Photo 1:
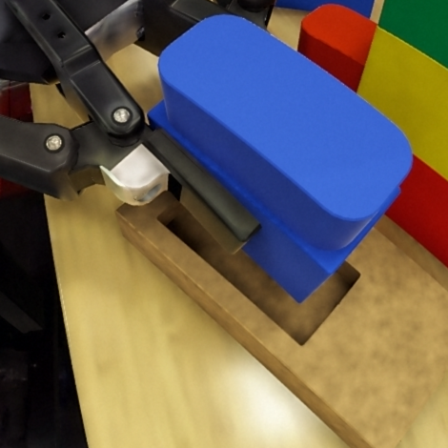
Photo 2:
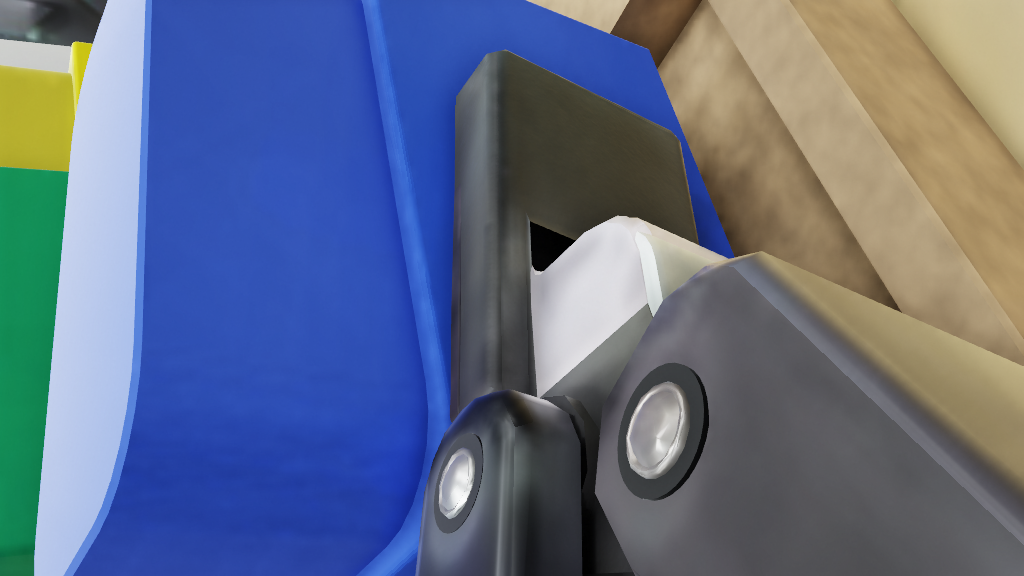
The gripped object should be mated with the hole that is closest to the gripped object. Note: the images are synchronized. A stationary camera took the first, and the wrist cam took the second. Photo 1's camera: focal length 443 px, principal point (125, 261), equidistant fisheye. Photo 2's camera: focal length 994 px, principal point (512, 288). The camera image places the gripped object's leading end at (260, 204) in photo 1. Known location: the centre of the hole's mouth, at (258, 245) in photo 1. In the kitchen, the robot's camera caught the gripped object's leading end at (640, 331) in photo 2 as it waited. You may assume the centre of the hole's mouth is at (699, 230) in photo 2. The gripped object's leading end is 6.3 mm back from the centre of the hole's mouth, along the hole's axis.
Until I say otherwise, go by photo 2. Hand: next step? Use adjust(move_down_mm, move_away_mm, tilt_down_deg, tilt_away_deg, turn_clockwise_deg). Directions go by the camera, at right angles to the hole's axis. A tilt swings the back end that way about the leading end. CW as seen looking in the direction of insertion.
adjust(-11.6, -2.0, 9, 3, -1)
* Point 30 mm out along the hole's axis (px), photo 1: (271, 195)
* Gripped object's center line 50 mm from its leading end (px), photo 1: (279, 120)
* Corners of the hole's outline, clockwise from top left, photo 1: (155, 218), (219, 162), (362, 274), (301, 347)
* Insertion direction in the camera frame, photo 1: [0.15, 0.42, 0.90]
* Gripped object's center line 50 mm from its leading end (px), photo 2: (195, 240)
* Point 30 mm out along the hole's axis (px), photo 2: (463, 214)
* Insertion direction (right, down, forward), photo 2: [0.87, 0.03, 0.49]
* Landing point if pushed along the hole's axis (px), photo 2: (684, 331)
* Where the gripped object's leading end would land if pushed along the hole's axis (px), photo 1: (258, 214)
